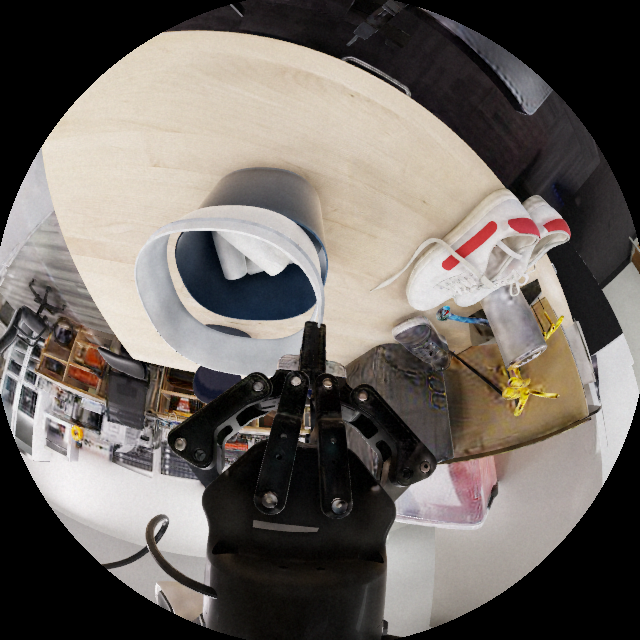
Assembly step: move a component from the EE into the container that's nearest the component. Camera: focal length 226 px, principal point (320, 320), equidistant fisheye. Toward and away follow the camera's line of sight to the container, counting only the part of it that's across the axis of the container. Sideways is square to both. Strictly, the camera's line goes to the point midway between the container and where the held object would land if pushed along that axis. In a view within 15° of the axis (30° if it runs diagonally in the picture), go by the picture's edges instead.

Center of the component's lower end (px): (238, 284)
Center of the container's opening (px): (250, 278)
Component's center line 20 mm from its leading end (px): (229, 301)
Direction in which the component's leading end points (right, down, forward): [0.04, -0.70, 0.71]
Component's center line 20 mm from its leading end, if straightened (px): (233, 305)
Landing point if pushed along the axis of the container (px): (242, 267)

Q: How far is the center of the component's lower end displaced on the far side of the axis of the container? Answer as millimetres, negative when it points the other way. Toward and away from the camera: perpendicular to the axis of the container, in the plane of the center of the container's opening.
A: -11.2

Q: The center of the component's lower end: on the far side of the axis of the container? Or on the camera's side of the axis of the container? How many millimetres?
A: 11.2 mm to the camera's side

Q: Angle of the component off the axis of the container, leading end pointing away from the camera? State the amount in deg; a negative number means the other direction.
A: 10

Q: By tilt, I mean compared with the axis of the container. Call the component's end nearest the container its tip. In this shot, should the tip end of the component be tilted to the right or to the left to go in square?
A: It should be tilted to the left.

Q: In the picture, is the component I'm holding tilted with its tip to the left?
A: No
